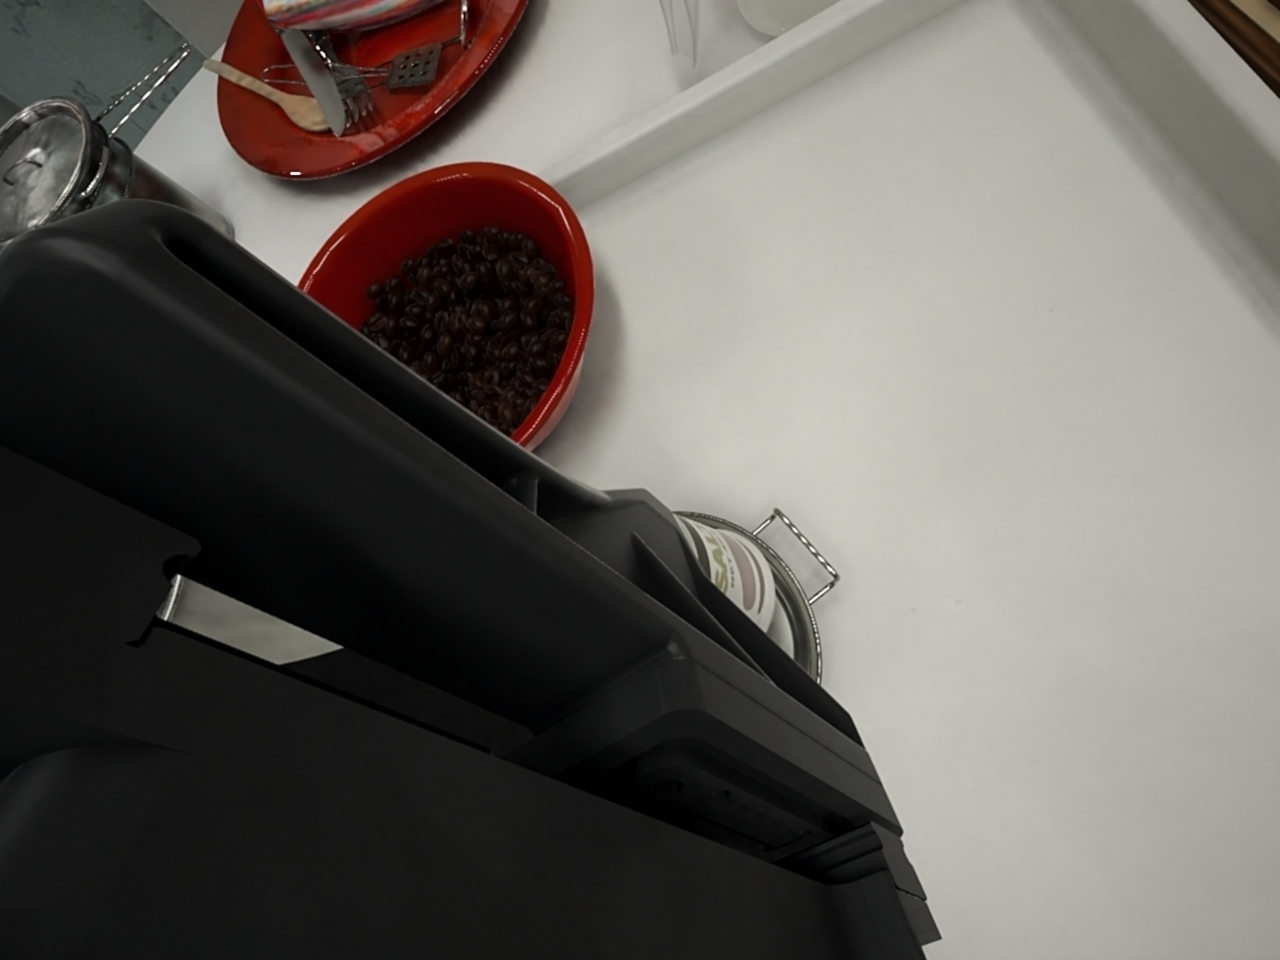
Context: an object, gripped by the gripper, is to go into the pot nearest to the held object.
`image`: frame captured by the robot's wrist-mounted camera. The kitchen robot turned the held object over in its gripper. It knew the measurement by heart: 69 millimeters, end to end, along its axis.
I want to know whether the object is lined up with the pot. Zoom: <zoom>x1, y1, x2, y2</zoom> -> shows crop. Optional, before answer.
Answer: <zoom>440, 220, 1140, 920</zoom>
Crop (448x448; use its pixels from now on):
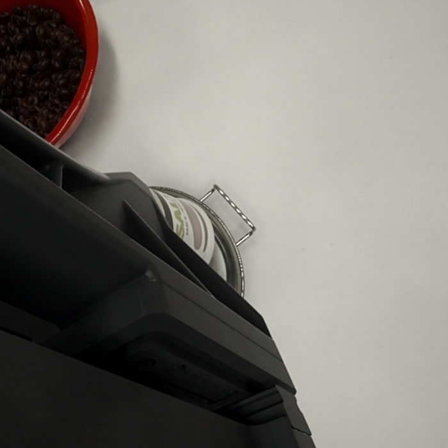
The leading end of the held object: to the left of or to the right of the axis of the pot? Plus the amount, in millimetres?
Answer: 15.5 mm right
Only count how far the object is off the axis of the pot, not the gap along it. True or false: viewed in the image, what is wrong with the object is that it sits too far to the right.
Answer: True
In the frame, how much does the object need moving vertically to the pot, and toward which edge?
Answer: 18.3 mm, toward the bottom edge
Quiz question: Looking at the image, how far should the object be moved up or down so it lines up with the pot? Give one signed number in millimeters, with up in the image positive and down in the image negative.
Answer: -18.3 mm
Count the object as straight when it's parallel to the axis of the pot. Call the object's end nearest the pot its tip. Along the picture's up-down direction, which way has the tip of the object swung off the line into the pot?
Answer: Downward
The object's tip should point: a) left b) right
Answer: a
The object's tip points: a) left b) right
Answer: b
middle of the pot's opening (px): (148, 276)
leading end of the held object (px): (173, 240)
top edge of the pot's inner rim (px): (147, 188)
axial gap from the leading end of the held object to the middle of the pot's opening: 7.5 mm
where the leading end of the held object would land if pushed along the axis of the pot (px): (176, 241)
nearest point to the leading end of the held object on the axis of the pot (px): (145, 276)
